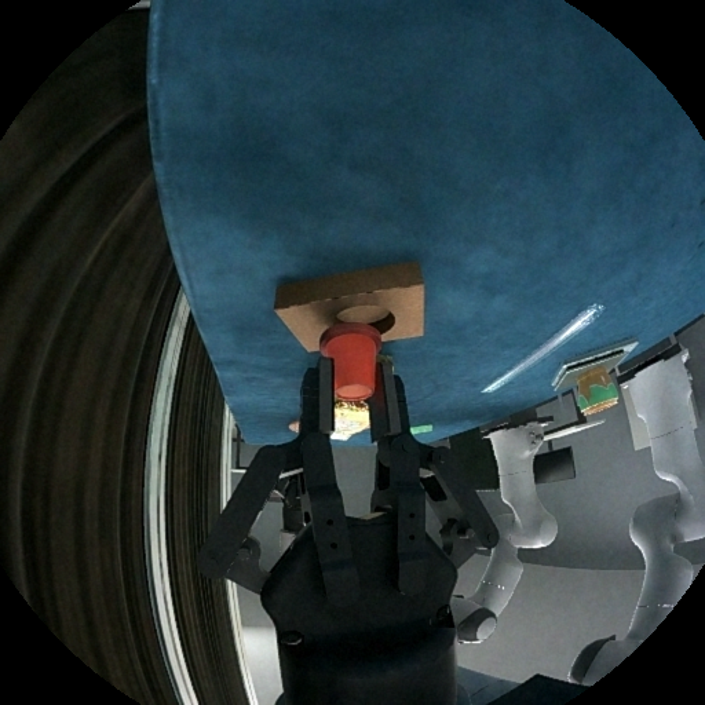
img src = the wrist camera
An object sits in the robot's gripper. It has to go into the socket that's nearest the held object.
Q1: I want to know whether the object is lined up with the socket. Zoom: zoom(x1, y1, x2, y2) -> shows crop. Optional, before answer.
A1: zoom(220, 260, 410, 450)
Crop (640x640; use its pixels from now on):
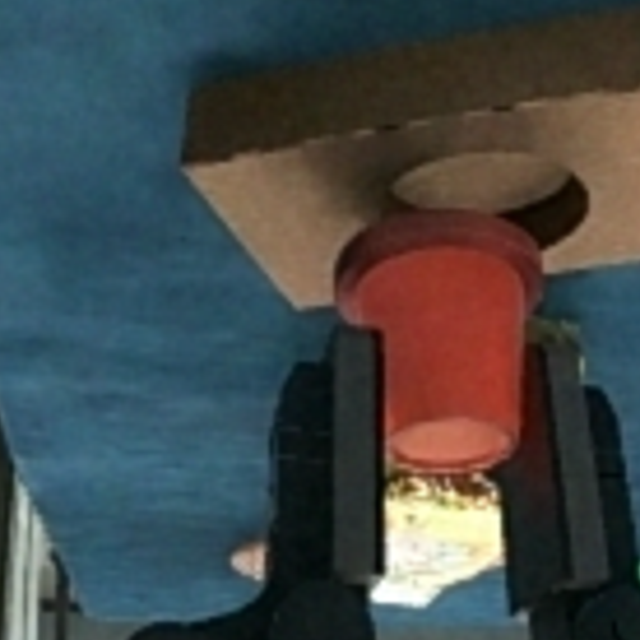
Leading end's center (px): (437, 269)
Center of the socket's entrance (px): (484, 213)
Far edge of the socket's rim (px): (485, 263)
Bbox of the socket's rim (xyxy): [377, 152, 589, 263]
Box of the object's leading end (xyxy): [333, 205, 541, 323]
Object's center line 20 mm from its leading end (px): (445, 381)
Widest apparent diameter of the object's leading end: 209 px
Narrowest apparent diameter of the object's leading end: 117 px
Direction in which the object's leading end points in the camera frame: [-0.06, -0.85, 0.52]
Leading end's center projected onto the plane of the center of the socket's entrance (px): (434, 207)

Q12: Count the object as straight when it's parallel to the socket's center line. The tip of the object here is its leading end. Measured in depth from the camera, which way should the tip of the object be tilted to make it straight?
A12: Toward the camera

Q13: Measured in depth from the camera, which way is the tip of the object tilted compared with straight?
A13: Away from the camera

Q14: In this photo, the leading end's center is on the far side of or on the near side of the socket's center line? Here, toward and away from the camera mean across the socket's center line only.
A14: Near side

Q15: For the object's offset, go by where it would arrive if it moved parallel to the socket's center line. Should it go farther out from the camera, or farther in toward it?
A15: Farther out from the camera, 3.1 mm.
